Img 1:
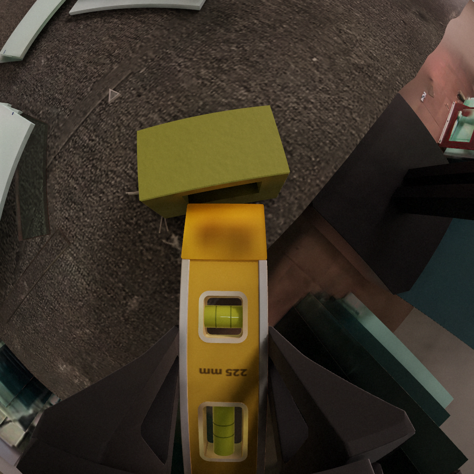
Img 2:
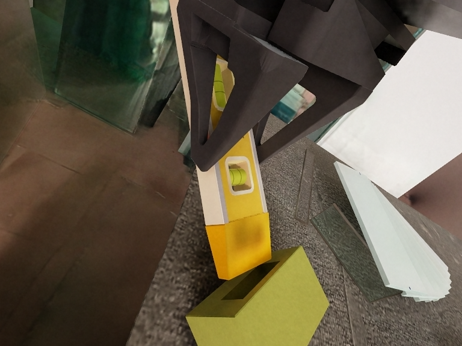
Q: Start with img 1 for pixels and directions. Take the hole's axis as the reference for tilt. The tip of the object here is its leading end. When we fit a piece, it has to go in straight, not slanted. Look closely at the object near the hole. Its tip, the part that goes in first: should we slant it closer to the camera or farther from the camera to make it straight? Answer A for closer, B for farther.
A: A
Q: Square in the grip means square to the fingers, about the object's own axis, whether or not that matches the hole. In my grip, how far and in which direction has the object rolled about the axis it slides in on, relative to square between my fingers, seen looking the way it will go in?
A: 2° counterclockwise
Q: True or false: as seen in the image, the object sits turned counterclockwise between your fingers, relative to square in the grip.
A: True
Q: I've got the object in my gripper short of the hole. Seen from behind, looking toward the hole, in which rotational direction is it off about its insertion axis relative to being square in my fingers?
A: Counter-clockwise
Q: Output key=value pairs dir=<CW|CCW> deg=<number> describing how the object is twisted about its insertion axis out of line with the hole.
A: dir=CW deg=3
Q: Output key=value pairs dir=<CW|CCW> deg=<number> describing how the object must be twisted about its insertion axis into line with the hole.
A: dir=CCW deg=3
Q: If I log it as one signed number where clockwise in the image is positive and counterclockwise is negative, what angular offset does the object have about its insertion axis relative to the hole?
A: 3°
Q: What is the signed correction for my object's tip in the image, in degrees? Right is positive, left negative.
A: -11°
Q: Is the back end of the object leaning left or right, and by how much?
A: Left, 11°
